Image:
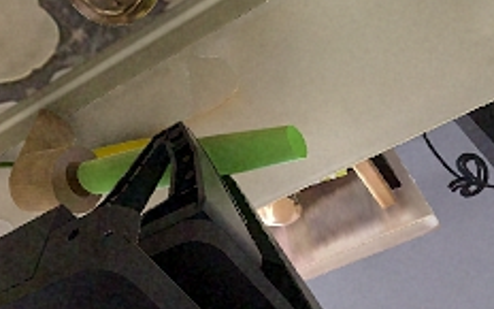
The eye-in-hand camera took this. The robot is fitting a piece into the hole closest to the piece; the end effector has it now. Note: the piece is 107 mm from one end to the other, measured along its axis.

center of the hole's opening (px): (79, 179)
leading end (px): (86, 178)
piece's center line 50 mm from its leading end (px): (162, 165)
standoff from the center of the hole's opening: 5.0 mm
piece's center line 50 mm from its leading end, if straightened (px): (167, 172)
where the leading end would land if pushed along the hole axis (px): (80, 179)
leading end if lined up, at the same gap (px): (85, 178)

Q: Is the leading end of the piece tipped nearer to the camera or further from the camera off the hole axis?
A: further
